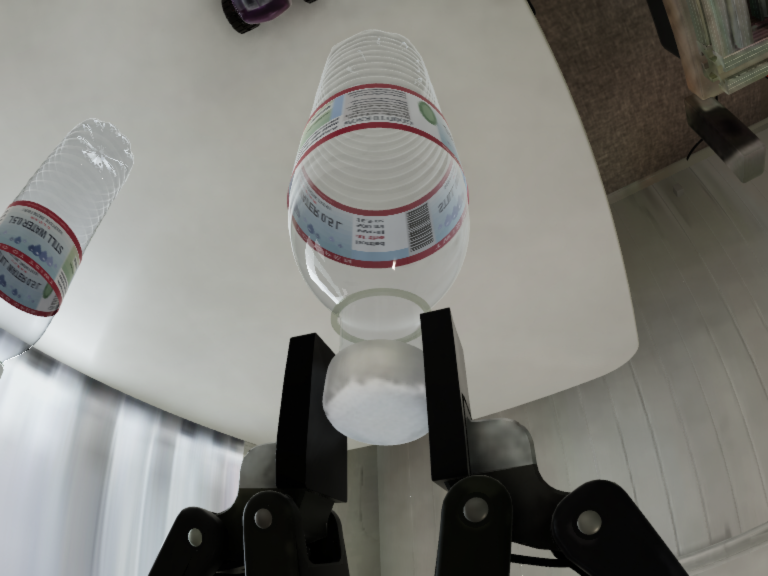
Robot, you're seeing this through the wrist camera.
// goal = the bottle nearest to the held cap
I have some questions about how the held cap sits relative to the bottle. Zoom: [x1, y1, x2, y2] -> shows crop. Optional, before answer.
[310, 270, 500, 460]
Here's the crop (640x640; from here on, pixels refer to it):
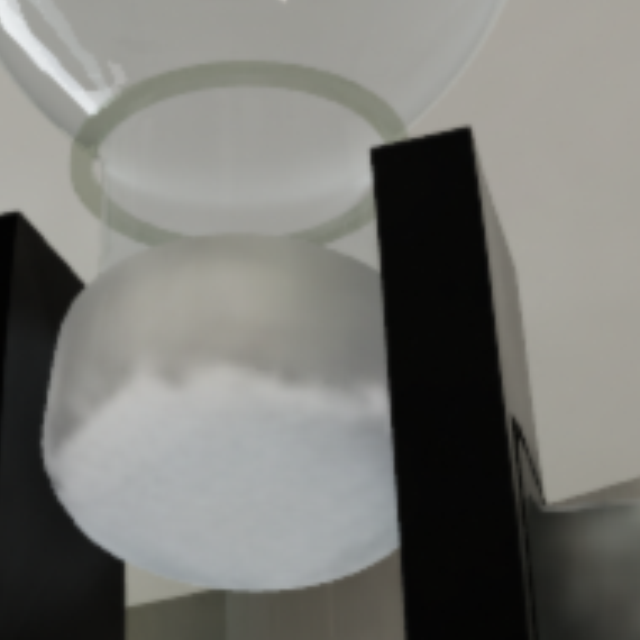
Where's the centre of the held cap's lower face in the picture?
[249, 368]
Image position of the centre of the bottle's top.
[245, 283]
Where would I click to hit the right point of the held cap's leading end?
[441, 371]
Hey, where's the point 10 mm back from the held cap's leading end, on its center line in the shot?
[240, 475]
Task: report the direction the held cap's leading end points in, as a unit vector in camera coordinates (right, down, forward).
[0.05, -0.58, 0.82]
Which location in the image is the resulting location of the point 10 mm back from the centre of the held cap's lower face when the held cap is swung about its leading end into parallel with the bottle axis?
[253, 494]
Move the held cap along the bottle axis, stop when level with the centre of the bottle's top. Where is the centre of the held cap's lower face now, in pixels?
[245, 283]
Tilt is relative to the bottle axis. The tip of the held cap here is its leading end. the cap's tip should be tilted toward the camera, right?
yes
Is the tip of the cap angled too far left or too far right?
Too far right
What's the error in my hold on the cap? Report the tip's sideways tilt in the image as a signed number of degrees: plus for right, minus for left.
5°
